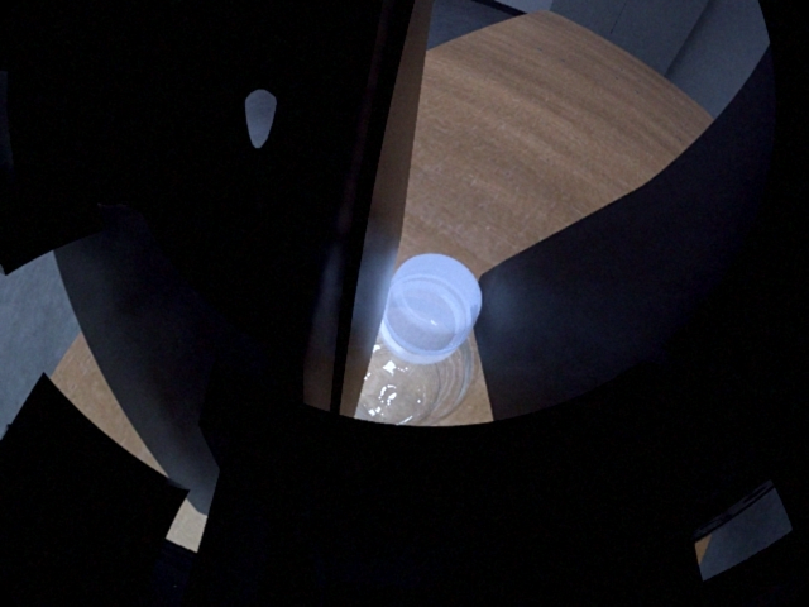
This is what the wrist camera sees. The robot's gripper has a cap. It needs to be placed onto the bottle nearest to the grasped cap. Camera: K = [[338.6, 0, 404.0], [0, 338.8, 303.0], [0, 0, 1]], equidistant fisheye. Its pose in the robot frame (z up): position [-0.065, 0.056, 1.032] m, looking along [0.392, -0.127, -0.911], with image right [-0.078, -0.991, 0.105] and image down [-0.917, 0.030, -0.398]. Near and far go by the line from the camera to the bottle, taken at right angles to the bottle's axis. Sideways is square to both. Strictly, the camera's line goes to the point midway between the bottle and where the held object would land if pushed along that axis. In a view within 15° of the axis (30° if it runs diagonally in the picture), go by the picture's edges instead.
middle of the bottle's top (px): [422, 319]
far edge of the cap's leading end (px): [442, 278]
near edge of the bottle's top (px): [404, 360]
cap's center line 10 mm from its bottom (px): [435, 296]
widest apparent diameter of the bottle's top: 90 px
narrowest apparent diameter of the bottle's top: 83 px
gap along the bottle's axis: 7.9 mm
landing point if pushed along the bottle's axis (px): [423, 321]
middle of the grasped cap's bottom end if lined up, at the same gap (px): [426, 310]
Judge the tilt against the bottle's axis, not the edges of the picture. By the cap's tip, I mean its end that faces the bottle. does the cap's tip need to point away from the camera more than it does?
yes
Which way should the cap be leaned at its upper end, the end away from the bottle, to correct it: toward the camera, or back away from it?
Toward the camera
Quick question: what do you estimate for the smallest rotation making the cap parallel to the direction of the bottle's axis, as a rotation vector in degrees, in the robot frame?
[-4, -5, 0]
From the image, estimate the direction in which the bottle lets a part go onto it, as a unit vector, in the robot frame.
[0.00, 0.00, -1.00]
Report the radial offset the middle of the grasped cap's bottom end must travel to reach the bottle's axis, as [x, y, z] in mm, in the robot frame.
[0.6, 0.4, 0.0]
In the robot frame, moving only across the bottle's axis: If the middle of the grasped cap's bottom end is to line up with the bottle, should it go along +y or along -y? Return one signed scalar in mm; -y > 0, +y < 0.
-0.4
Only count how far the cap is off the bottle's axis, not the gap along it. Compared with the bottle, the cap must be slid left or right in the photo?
Left
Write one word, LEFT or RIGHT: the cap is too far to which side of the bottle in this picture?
RIGHT
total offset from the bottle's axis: 0.7 mm
